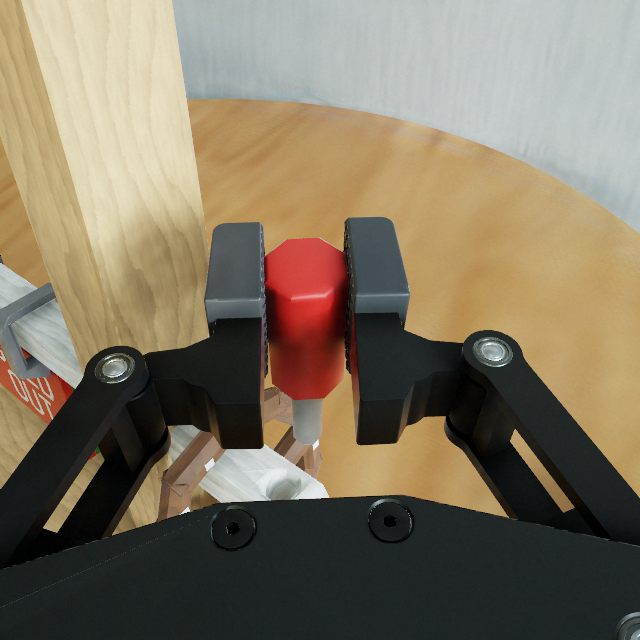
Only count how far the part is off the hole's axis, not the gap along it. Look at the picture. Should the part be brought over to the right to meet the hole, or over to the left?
left
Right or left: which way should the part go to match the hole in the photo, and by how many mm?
Left, 6.6 mm
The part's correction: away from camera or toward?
Toward the camera.
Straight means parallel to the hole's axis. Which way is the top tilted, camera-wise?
Toward the camera.
